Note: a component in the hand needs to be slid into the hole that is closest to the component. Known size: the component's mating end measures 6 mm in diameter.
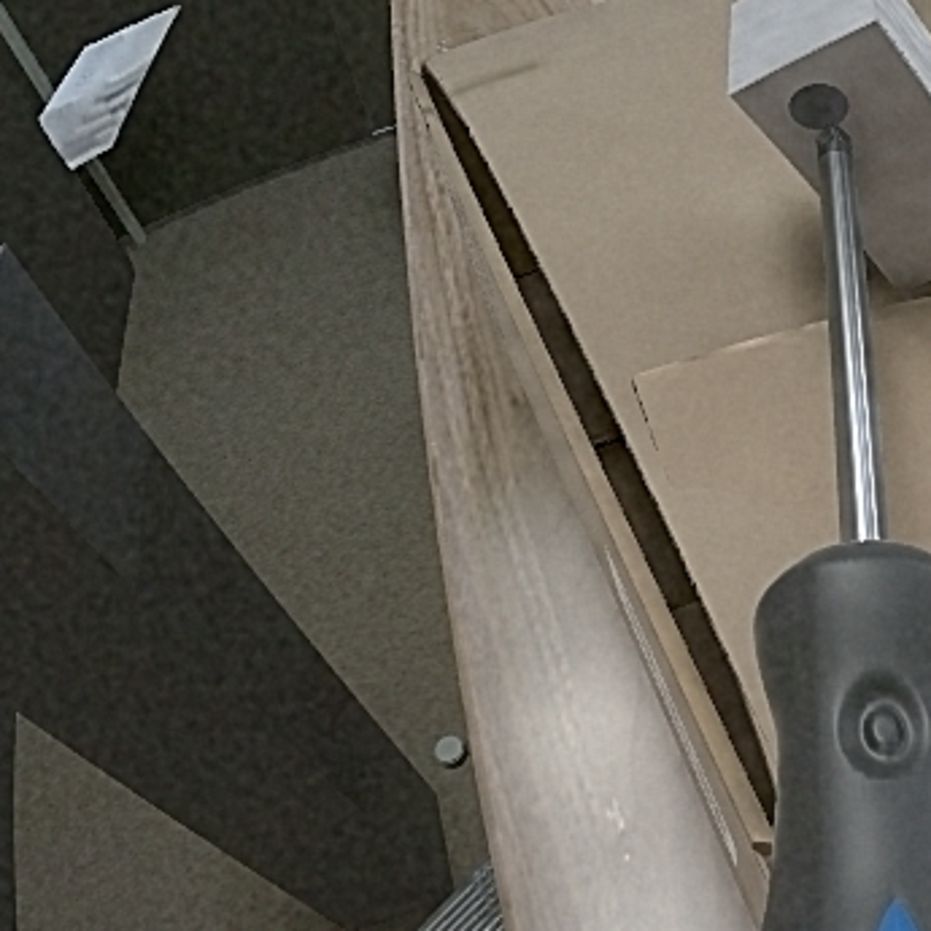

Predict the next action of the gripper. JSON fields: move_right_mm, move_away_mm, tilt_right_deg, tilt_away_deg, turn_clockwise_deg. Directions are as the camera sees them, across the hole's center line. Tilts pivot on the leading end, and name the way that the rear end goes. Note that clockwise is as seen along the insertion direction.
{"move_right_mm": -2.0, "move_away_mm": -2.5, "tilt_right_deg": 0, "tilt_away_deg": 0, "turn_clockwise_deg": 0}
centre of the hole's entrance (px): (818, 106)
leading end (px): (832, 124)
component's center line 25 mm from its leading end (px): (838, 198)
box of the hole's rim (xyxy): [788, 83, 848, 129]
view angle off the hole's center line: 30 degrees
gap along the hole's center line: 3.0 mm
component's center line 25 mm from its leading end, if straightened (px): (839, 199)
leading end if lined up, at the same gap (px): (819, 114)
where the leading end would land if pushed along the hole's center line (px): (831, 117)
